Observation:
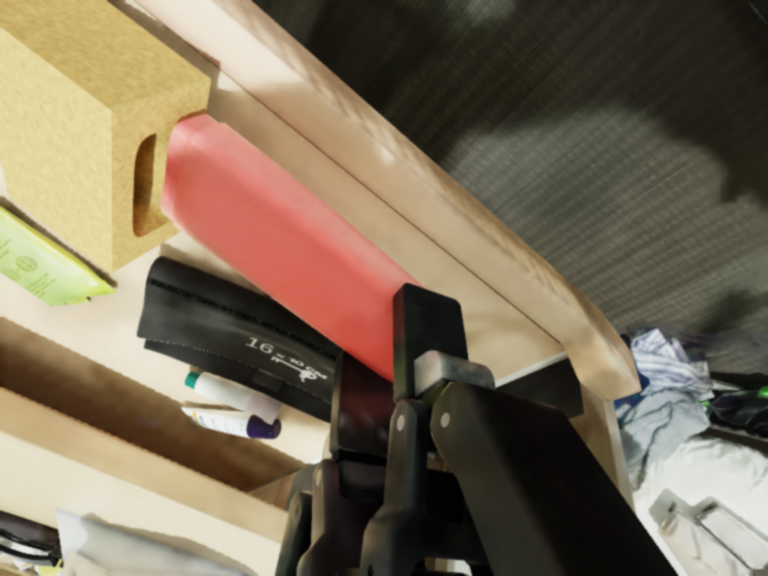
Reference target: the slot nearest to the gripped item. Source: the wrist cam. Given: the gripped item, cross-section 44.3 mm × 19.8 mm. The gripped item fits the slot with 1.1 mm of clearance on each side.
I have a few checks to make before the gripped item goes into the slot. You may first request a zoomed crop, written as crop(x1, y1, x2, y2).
crop(120, 0, 480, 360)
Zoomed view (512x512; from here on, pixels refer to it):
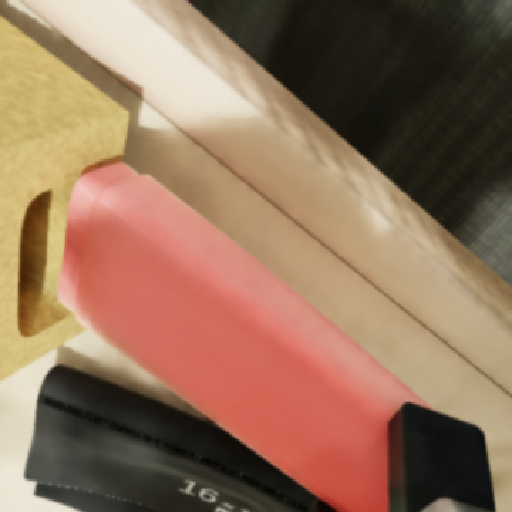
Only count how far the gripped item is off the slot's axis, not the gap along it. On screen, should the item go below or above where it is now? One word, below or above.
below
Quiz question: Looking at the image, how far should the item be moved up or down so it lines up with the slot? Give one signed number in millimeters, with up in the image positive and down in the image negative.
-10.3 mm
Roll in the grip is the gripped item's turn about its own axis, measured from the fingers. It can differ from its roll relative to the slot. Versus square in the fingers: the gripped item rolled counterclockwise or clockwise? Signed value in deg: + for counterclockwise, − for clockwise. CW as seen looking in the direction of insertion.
+1
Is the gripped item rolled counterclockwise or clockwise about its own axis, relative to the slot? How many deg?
1° clockwise
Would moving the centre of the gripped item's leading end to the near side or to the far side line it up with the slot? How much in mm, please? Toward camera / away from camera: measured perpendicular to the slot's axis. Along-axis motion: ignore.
0.8 mm to the near side
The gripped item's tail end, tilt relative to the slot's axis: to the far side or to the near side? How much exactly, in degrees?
0°
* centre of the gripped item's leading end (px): (90,237)
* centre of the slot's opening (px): (56,263)
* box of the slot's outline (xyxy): [17, 179, 95, 336]
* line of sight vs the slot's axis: 60°
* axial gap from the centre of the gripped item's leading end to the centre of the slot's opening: 2.1 mm
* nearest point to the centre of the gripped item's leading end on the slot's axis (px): (62,268)
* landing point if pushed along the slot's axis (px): (84,231)
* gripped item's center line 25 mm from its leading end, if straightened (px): (170,297)
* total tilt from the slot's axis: 1°
